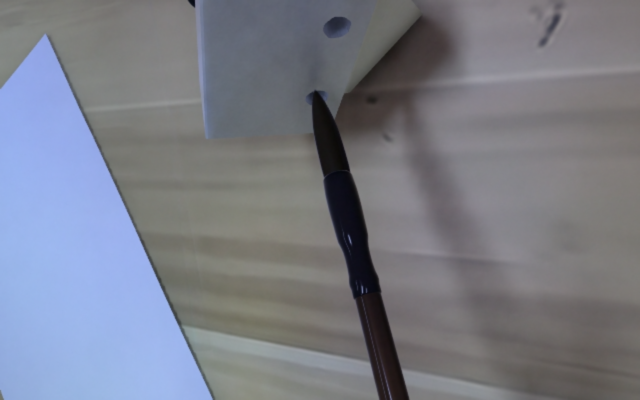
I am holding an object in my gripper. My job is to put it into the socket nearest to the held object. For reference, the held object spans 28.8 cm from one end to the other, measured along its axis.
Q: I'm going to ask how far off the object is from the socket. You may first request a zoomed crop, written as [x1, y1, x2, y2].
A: [230, 40, 370, 180]
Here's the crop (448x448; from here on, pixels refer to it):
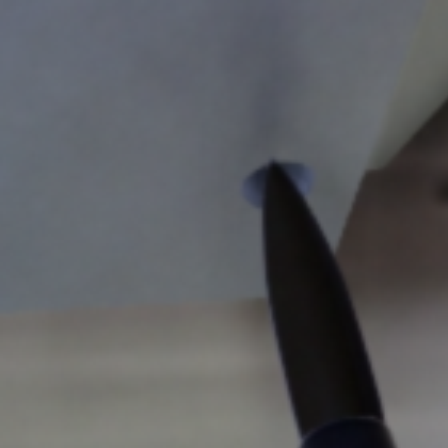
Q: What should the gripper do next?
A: Move the object 6.6 mm farther from the camera. Then slide it straight in.
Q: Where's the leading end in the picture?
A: (271, 159)
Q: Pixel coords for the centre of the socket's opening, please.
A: (277, 185)
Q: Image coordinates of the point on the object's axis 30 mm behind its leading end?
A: (331, 395)
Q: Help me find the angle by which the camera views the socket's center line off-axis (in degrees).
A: 54°
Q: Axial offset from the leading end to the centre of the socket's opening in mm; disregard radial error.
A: 1.4 mm
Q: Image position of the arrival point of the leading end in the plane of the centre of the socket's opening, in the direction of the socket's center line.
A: (269, 149)
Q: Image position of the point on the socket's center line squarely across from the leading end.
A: (280, 195)
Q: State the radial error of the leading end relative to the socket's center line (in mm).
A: 6.6 mm
